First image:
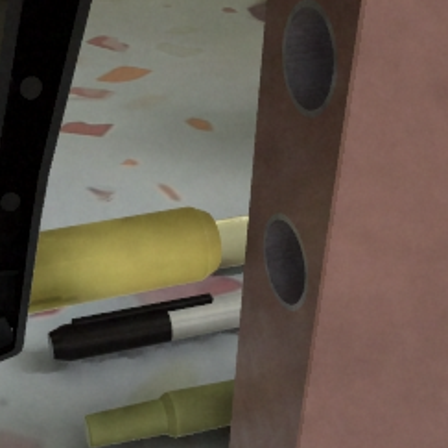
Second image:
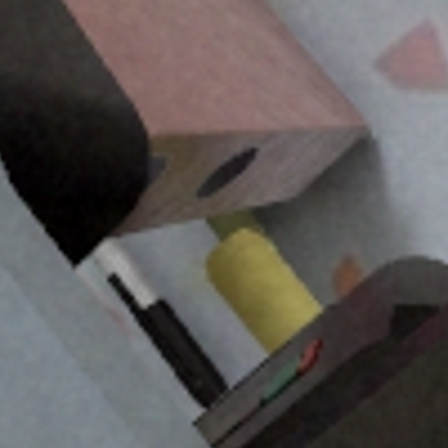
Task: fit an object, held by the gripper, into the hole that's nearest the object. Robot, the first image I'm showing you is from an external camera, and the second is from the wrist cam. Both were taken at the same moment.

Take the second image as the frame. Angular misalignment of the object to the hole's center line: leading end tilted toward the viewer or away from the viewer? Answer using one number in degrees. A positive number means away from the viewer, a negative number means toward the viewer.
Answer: 1
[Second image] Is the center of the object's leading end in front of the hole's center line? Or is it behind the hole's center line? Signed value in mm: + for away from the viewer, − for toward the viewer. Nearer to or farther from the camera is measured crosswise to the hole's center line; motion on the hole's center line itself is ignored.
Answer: 2
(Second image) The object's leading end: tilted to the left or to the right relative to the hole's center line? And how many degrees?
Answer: left, 1 deg
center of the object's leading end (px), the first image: (210, 240)
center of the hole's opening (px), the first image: (284, 262)
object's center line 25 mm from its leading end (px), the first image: (69, 266)
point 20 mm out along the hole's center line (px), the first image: (171, 283)
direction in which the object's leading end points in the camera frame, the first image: [0.95, -0.18, 0.26]
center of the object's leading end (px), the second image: (225, 245)
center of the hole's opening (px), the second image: (226, 173)
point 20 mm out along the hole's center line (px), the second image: (294, 259)
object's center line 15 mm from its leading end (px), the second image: (276, 309)
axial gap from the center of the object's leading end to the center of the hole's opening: 10 mm
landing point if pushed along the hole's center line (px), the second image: (192, 204)
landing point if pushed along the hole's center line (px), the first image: (262, 231)
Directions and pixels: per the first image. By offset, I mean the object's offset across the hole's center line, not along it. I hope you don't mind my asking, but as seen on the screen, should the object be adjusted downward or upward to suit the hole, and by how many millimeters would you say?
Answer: Downward, 6 mm
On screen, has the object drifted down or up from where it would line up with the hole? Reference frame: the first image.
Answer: Up
